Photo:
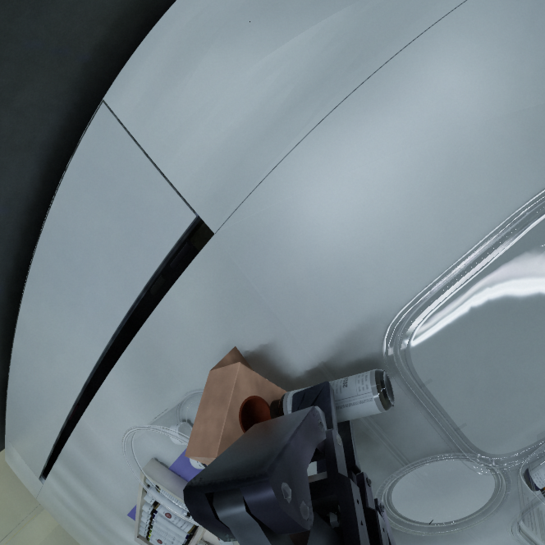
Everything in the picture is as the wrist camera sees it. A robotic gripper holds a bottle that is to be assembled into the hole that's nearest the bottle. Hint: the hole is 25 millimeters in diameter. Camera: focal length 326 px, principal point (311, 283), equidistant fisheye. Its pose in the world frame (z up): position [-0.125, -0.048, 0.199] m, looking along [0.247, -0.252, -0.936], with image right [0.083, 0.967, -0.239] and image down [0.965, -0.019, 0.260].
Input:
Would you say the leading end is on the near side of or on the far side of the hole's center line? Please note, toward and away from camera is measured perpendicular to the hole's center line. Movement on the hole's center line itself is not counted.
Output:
far side

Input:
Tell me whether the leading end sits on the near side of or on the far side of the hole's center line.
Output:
far side

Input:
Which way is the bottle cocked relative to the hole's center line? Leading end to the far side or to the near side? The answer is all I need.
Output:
near side

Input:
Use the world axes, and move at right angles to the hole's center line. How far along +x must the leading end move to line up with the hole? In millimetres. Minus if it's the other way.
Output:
-5.0

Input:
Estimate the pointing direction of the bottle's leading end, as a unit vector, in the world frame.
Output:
[0.33, -0.94, 0.01]

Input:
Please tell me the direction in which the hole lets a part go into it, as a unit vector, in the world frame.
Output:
[0.40, -0.89, -0.20]

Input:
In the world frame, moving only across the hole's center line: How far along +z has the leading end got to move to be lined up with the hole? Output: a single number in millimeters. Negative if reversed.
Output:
11.5

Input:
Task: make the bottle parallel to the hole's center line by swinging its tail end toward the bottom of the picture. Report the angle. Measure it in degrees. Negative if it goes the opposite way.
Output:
2.3

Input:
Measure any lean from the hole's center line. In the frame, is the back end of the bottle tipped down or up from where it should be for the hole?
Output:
up

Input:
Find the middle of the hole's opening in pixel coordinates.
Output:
(257, 418)

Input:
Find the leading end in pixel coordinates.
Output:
(278, 414)

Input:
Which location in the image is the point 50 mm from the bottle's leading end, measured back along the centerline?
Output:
(354, 397)

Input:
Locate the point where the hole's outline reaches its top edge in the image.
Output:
(253, 398)

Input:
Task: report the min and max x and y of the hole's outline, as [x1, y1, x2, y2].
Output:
[240, 398, 271, 439]

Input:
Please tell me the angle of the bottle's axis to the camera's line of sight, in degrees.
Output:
59.7°

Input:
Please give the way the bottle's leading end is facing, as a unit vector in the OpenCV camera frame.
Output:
[-0.89, 0.34, 0.31]

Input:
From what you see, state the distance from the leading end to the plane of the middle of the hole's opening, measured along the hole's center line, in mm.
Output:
5.0 mm

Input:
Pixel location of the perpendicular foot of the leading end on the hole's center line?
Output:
(262, 417)

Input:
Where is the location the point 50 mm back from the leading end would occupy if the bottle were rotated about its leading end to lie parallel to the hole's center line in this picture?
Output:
(347, 402)
